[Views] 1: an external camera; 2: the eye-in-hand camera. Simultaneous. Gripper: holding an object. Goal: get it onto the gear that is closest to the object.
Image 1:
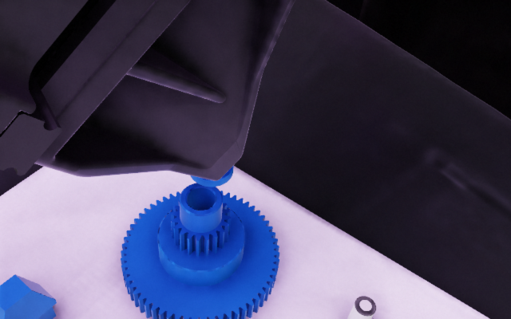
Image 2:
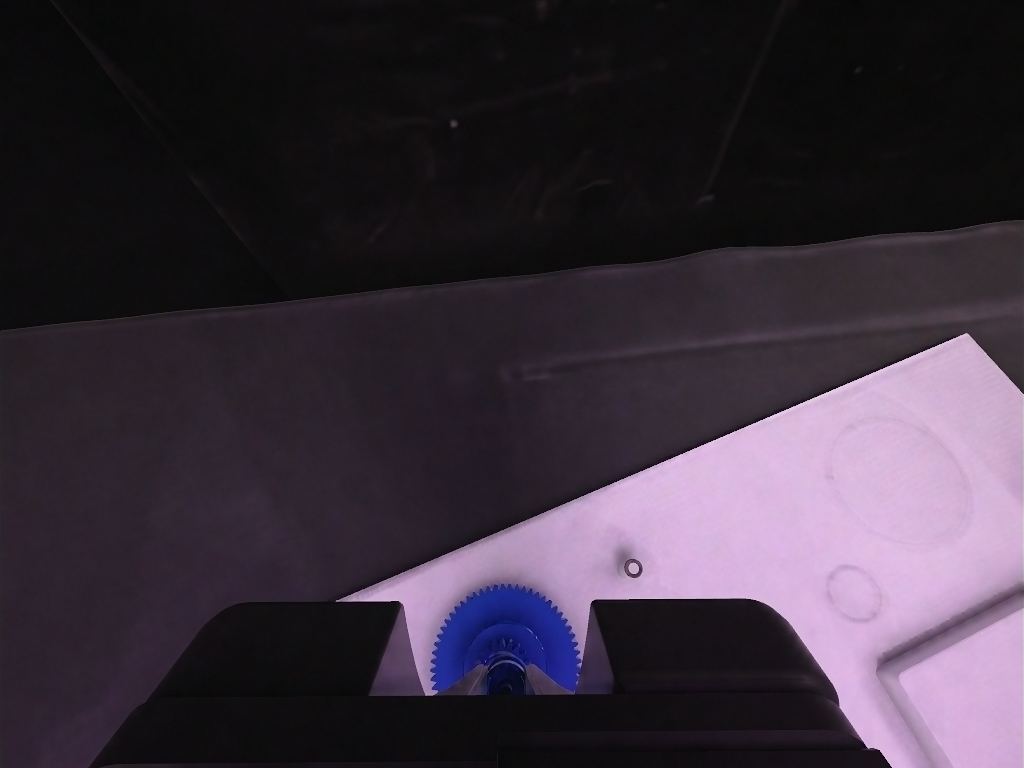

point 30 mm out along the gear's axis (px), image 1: (201, 137)
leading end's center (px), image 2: (506, 680)
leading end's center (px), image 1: (211, 170)
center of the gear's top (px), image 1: (201, 198)
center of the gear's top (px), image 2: (501, 679)

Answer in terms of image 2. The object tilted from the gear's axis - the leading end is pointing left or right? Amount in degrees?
left, 1 degree

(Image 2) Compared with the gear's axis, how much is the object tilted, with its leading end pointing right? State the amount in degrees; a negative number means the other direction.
-1

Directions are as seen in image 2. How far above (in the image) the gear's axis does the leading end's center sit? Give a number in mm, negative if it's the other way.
2.1

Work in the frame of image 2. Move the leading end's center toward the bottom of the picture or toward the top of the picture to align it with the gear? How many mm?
down, 2.1 mm
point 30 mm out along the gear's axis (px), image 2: (496, 697)
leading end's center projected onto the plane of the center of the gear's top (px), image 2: (508, 672)
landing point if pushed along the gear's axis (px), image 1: (210, 200)
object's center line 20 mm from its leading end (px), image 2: (505, 692)

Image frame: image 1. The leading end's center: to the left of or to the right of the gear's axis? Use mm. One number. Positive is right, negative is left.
3.1

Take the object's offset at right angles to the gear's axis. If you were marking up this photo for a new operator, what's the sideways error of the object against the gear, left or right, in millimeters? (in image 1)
Right, 3.1 mm
